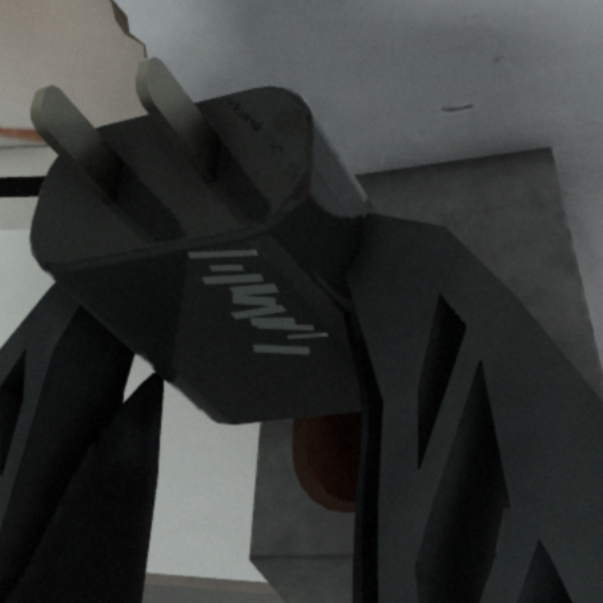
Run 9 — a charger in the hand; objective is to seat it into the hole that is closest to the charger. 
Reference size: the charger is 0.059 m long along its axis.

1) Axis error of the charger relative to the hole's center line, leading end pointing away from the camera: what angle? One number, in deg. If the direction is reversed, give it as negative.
1
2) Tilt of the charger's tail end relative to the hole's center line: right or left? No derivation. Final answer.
left
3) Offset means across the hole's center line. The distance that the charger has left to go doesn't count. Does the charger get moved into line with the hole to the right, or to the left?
right
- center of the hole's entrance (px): (423, 420)
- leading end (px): (309, 344)
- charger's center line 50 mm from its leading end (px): (132, 135)
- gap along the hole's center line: 32.4 mm
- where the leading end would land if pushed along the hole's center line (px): (369, 451)
